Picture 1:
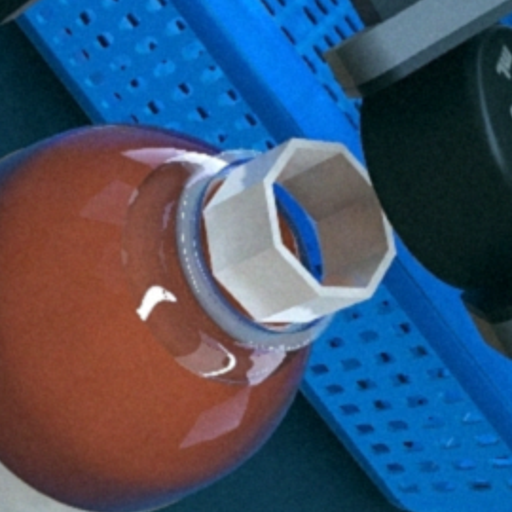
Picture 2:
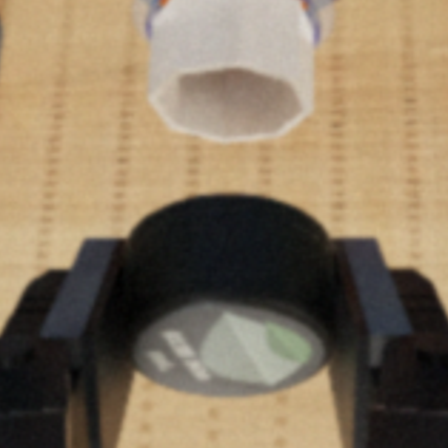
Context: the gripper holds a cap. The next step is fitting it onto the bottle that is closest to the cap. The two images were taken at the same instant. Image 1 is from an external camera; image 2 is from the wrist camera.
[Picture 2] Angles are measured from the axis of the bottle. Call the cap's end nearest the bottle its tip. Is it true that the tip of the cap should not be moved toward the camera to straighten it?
No

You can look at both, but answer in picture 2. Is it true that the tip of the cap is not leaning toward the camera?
Yes

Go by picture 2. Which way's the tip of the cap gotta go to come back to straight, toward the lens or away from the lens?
Toward

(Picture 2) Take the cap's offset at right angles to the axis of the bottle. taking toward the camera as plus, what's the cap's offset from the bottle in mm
-4.0 mm

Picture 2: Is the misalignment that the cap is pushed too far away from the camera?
Yes

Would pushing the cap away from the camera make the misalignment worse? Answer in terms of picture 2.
Yes

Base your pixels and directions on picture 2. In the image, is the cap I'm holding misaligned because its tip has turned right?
No

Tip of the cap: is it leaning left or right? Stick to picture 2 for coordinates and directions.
Left.
